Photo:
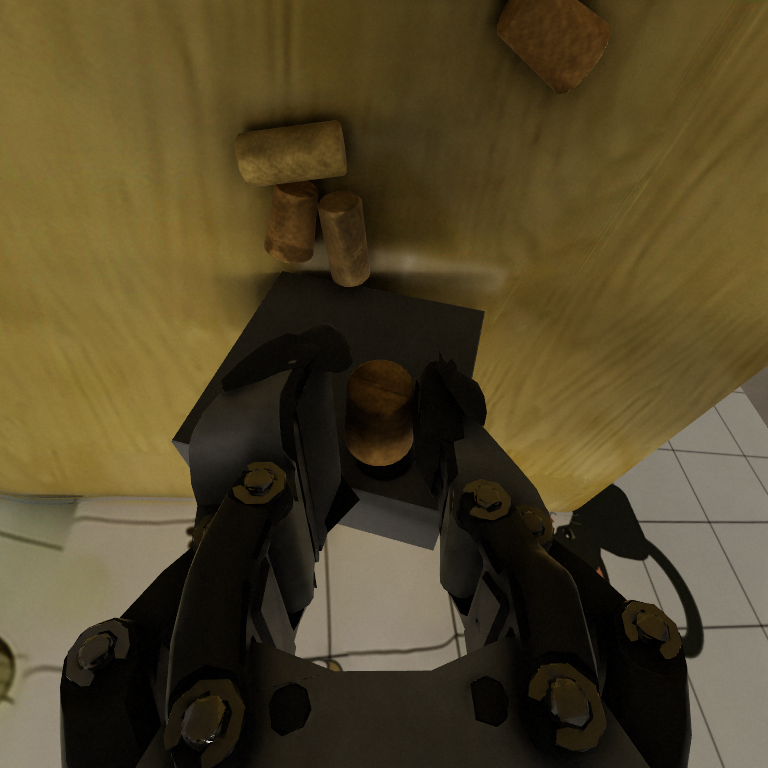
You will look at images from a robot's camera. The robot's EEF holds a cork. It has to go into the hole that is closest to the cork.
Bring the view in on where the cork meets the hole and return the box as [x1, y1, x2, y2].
[240, 330, 490, 580]
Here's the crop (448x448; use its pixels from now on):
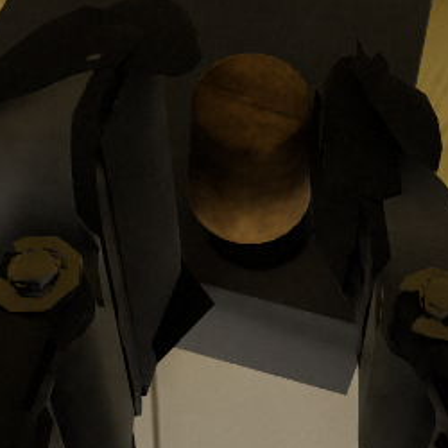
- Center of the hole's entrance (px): [258, 217]
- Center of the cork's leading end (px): [249, 186]
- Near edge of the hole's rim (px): [256, 270]
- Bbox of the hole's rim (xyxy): [201, 170, 314, 269]
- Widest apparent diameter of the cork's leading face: 124 px
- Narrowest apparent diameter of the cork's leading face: 113 px
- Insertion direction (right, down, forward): [-0.02, 0.61, 0.79]
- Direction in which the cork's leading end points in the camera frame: [-0.02, 0.52, 0.85]
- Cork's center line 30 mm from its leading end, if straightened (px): [252, 83]
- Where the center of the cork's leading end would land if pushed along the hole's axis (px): [247, 242]
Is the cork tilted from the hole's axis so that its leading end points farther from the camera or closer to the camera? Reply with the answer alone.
Farther
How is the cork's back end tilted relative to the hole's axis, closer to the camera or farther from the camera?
Closer
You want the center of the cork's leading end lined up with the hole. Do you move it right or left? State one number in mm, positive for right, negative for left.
+2.0
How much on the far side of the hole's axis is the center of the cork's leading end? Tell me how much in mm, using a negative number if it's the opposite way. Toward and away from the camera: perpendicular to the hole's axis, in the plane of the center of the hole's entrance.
-5.9
